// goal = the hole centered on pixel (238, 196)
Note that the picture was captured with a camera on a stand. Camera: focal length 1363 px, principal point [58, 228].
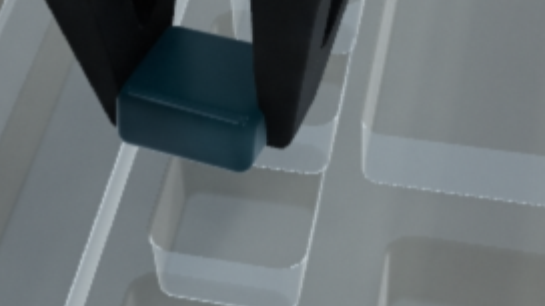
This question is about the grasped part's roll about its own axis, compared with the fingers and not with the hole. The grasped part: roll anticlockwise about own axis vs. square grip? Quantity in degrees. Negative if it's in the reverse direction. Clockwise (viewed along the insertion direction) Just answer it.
-1.5
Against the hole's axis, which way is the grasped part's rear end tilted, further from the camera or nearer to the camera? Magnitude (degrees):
Further, 9.5°
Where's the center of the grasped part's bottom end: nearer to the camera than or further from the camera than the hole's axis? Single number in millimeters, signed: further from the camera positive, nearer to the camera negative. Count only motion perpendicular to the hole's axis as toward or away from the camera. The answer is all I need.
10.8
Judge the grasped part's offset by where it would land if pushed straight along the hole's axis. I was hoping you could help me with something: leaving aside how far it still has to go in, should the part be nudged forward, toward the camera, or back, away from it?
forward
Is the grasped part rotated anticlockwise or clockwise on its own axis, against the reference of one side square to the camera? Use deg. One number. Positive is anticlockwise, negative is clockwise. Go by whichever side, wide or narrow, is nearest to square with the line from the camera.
-19.3
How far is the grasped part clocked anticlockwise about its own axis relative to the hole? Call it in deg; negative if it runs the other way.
-8.8
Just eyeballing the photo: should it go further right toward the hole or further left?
It should go further right.
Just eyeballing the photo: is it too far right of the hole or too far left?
It's too far left.
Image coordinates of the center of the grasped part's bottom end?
[205, 125]
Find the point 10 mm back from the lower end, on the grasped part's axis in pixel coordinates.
[208, 67]
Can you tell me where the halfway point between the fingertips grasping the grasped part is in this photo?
[212, 117]
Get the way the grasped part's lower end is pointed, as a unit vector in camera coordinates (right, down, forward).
[0.03, 0.77, 0.64]
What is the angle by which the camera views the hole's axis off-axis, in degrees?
41.8°
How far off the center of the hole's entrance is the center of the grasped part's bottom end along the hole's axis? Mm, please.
3.5 mm
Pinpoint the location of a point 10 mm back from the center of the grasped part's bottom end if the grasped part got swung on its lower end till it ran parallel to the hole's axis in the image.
[203, 74]
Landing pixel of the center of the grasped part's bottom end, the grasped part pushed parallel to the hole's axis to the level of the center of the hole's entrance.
[205, 142]
